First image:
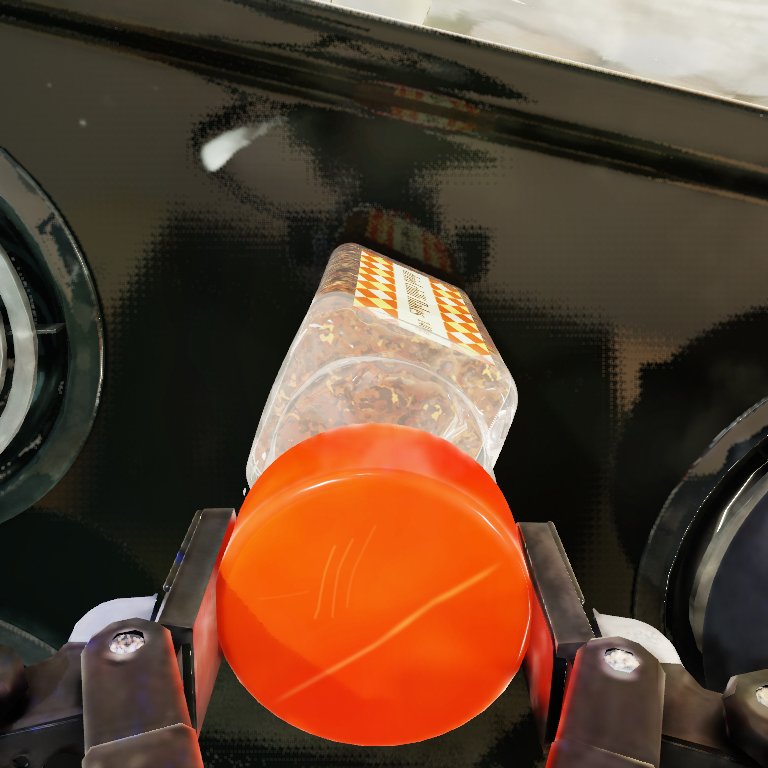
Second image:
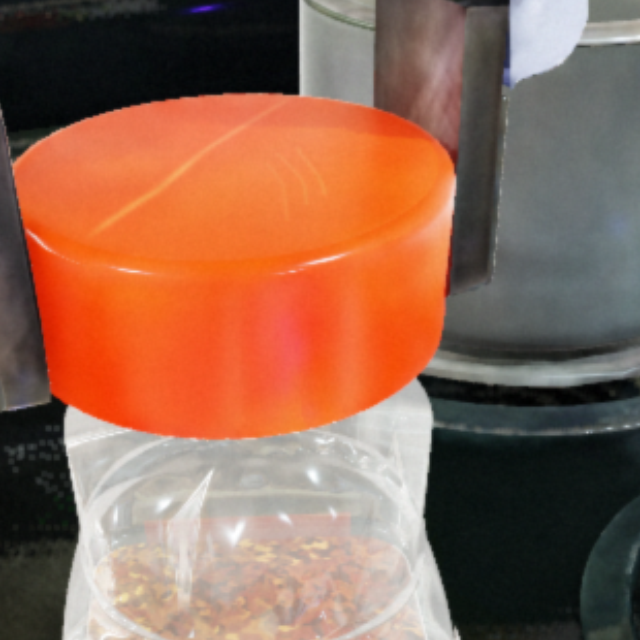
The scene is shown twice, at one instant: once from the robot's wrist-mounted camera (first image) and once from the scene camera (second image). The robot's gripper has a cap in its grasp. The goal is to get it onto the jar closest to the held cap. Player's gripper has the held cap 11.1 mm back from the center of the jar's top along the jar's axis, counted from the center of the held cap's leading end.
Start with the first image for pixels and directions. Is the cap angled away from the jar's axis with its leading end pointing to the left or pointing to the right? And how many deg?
0°
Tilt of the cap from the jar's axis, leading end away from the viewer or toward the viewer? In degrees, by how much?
away, 1°
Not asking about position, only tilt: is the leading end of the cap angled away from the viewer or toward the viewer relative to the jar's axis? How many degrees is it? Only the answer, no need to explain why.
away, 1°
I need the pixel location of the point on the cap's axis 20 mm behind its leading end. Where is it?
[372, 614]
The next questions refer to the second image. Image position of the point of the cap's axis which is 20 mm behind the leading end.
[224, 178]
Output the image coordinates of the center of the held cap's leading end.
[229, 321]
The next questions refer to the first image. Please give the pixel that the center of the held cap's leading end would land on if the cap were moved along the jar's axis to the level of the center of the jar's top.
[376, 526]
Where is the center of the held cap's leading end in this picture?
[375, 554]
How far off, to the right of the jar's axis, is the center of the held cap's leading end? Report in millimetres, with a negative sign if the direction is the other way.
-0.2
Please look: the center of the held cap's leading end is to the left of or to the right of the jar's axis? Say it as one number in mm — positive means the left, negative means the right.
+0.2
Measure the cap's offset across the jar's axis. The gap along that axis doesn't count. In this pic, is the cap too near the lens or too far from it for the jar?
Too far
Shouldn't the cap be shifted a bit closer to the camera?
Yes
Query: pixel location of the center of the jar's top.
[378, 505]
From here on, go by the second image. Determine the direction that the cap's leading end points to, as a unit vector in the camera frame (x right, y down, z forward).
[0.07, 0.78, 0.63]
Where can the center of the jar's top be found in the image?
[245, 409]
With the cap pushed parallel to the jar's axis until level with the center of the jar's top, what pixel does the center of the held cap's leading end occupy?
[232, 391]
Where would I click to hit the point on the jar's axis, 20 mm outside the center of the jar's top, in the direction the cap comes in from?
[240, 277]
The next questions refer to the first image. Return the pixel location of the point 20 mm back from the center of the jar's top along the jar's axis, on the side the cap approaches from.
[376, 556]
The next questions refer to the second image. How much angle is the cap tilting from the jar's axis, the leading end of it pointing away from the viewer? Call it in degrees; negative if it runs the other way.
+1
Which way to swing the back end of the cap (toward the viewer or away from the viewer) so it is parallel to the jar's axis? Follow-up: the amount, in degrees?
away, 1°
